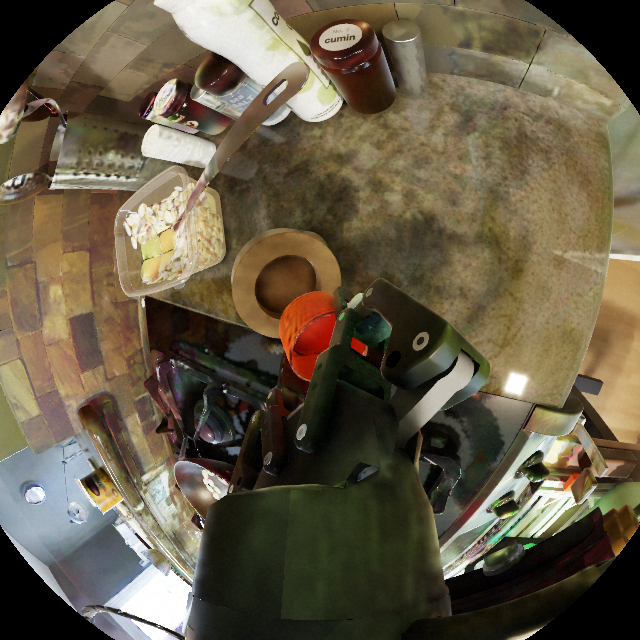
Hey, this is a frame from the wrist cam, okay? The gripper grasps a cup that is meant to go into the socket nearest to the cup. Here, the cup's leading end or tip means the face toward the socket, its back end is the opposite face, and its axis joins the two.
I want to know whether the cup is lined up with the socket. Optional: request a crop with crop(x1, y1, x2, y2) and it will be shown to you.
crop(170, 180, 370, 380)
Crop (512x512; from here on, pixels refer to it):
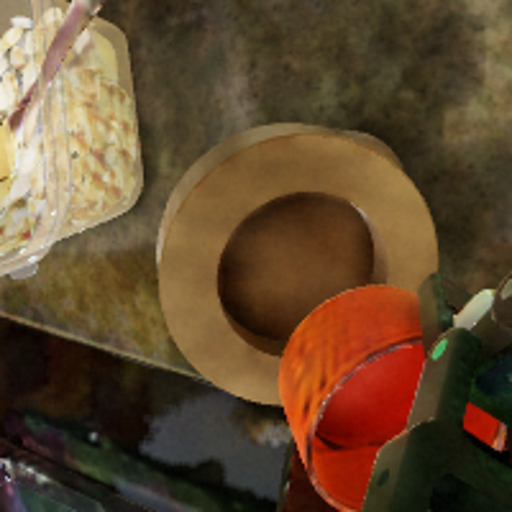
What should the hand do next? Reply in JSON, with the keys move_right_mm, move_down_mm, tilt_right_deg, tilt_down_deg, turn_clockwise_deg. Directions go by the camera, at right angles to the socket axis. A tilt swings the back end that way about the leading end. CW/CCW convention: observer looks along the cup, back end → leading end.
{"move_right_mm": -10.6, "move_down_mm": -18.8, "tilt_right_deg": -2, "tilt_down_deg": -4, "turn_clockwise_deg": 0}
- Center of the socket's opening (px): (304, 278)
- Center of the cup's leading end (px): (364, 365)
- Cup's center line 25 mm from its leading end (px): (398, 414)
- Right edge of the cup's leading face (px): (445, 351)
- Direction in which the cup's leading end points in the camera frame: [-0.36, -0.48, 0.80]
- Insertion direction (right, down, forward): [-0.32, -0.42, 0.85]
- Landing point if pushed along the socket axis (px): (341, 331)
